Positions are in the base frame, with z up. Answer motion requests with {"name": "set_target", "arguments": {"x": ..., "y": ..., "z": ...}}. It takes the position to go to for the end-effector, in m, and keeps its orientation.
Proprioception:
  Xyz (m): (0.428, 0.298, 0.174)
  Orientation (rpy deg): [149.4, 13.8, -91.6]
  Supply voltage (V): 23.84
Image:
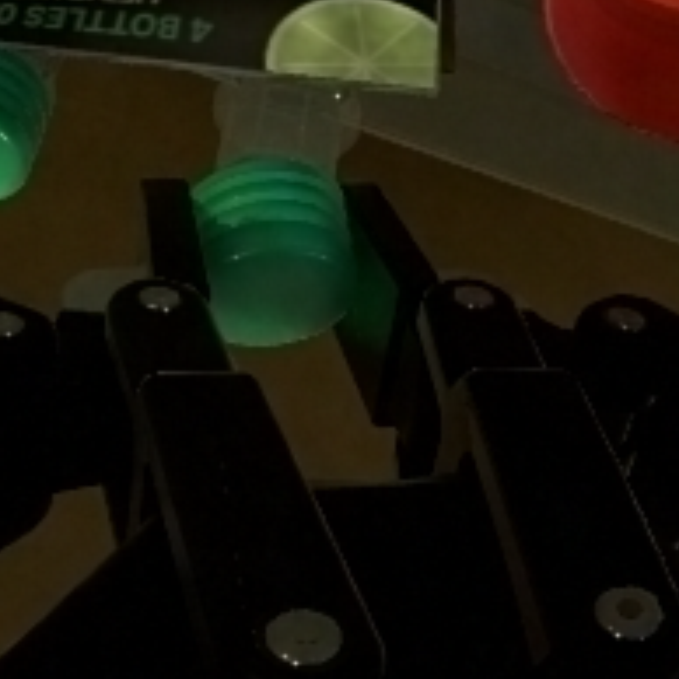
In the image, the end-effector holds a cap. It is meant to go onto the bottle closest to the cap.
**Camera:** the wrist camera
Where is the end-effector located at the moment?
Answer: (0.428, 0.298, 0.174)
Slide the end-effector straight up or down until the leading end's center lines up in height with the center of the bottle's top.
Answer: {"name": "set_target", "arguments": {"x": 0.428, "y": 0.298, "z": 0.165}}
